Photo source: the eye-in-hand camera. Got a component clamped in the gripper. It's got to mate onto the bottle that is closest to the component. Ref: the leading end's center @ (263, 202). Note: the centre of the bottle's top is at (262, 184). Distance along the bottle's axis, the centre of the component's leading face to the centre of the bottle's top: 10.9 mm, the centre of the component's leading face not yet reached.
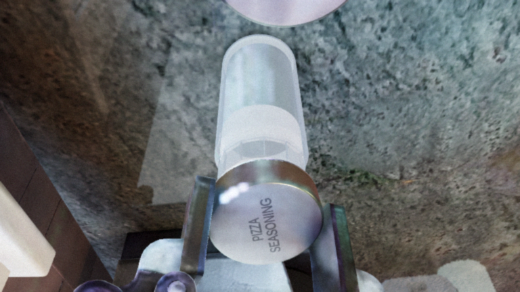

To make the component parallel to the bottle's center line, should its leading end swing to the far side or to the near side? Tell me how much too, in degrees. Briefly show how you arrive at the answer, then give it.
If it were straight, the component would be seen about 56° from end-on
It's seen about 42° from end-on
Its back end leans 56 - 42 = 14° to the near side, so its leading end points to the far side
Final answer: 14 degrees to the near side
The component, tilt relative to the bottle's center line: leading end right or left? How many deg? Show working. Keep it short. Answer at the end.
Leading end at (263, 202)
10 mm back along its center line: (265, 219)
If it were straight, that would be at (263, 223)
The difference has a component of 2.1 px right
At about 2.58 px/mm, that's 2.1 / 2.58 = 0.8 mm
Its back end leans asin(0.8 / 10) = 5° that way, so its leading end points left
Final answer: 5 degrees left
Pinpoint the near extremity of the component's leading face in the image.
(260, 157)
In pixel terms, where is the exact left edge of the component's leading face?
(207, 206)
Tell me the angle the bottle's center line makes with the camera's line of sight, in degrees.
53
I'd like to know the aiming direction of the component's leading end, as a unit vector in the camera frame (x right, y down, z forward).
[-0.09, -0.55, 0.83]
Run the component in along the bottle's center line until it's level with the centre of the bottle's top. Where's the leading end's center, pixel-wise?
(262, 181)
